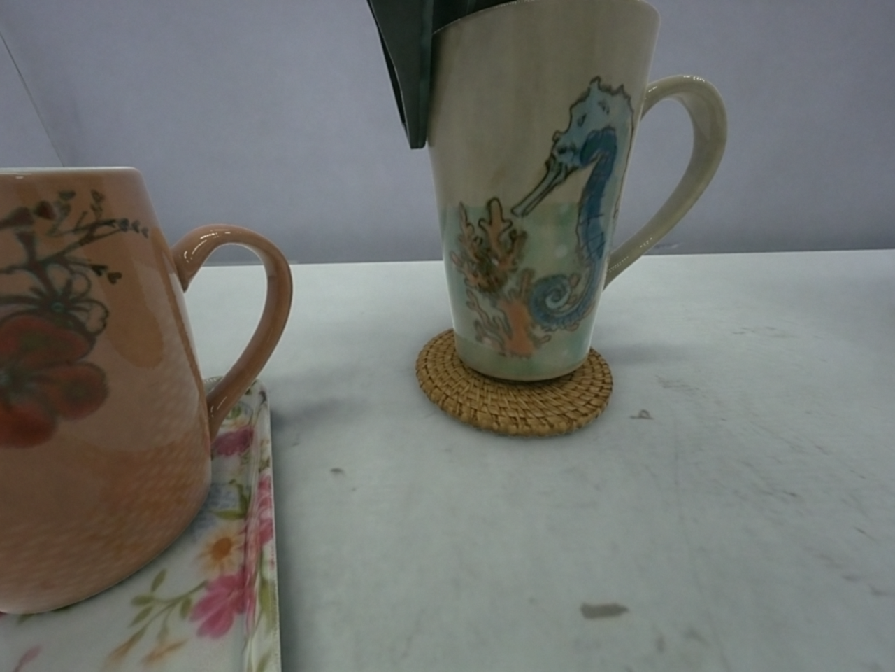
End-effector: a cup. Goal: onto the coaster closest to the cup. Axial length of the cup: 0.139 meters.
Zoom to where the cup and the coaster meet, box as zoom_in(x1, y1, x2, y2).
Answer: zoom_in(290, 0, 840, 550)
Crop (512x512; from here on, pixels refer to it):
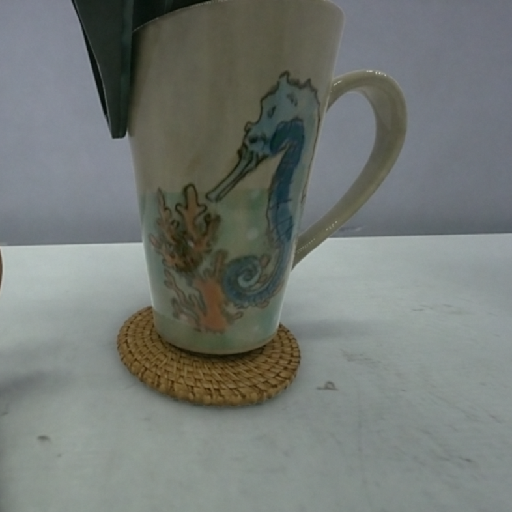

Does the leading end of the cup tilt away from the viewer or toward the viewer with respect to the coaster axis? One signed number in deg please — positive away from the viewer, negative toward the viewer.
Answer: -1

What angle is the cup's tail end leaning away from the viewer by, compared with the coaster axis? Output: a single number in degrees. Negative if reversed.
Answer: 1

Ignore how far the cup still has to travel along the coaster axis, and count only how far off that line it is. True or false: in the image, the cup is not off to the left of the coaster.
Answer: True

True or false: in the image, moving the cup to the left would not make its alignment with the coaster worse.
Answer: True

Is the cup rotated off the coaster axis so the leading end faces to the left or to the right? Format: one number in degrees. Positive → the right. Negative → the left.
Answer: 4

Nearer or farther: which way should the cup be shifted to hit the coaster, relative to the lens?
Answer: Nearer

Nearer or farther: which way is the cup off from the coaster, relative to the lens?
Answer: Farther
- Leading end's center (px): (213, 321)
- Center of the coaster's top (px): (207, 334)
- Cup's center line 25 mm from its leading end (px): (214, 285)
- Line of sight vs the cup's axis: 62 deg
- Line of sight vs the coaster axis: 58 deg
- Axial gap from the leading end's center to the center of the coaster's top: 0.0030 m
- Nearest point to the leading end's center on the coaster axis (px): (208, 330)
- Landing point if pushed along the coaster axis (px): (213, 325)
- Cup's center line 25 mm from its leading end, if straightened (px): (217, 285)
